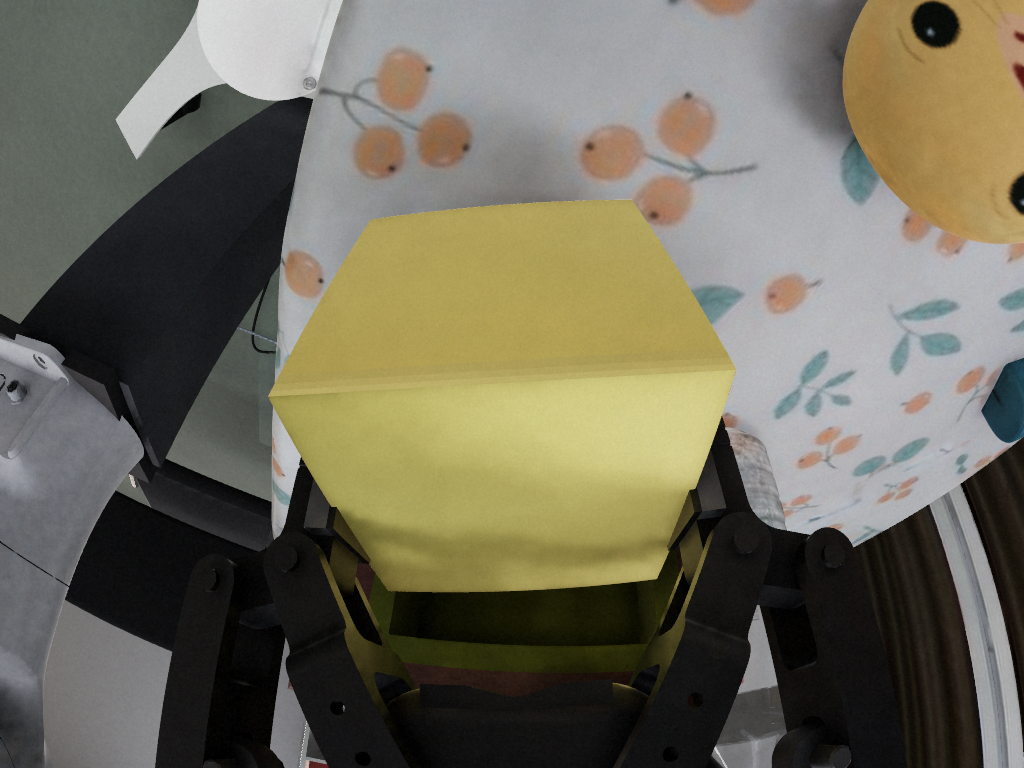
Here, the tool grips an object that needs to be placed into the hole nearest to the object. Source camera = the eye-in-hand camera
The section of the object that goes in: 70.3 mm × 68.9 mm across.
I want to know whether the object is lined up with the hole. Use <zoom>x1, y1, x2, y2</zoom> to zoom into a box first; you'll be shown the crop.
<zoom>230, 110, 830, 710</zoom>
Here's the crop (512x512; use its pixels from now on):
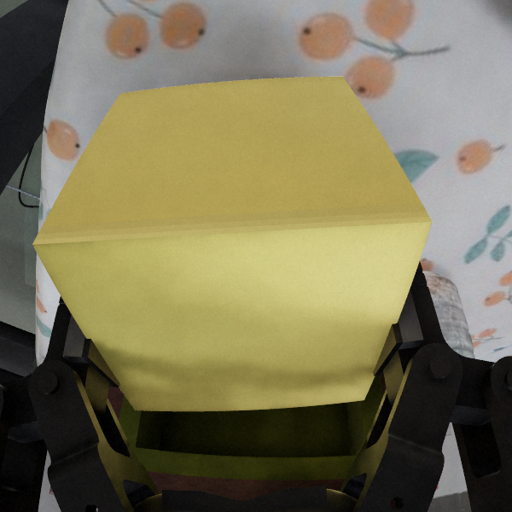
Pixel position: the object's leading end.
x=246, y=319
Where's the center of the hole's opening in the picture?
x=252, y=355
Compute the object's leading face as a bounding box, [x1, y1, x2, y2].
[135, 245, 364, 411]
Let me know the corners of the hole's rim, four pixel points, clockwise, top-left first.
x=166, y=272, x=347, y=271, x=364, y=454, x=135, y=447
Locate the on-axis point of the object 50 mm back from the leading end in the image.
x=233, y=205
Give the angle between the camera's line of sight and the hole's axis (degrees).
24°
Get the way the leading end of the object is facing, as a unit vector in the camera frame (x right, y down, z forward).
[0.07, 0.74, 0.66]
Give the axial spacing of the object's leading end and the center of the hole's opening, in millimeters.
10.6 mm
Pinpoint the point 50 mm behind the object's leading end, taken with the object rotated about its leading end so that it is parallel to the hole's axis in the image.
x=232, y=220
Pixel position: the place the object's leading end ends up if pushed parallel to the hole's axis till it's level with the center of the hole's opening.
x=248, y=333
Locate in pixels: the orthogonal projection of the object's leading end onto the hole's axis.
x=250, y=342
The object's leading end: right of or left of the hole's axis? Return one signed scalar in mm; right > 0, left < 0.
-0.4
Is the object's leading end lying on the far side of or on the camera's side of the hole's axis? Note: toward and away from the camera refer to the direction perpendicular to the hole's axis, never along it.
Far side
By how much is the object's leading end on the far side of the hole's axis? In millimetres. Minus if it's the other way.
9.3
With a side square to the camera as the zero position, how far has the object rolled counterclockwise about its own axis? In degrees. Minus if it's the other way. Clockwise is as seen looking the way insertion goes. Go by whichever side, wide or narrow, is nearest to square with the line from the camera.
-4
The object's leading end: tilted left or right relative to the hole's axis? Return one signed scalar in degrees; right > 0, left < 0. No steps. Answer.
-1
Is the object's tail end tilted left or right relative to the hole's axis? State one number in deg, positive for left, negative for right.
-1
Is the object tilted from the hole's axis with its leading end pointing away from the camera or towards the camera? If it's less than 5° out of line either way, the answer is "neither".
Towards
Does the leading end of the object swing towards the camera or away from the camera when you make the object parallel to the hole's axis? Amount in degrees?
Away, 6°
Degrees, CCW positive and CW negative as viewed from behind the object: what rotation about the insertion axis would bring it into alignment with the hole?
-4°
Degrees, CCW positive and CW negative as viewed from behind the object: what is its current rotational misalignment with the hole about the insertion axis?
4°
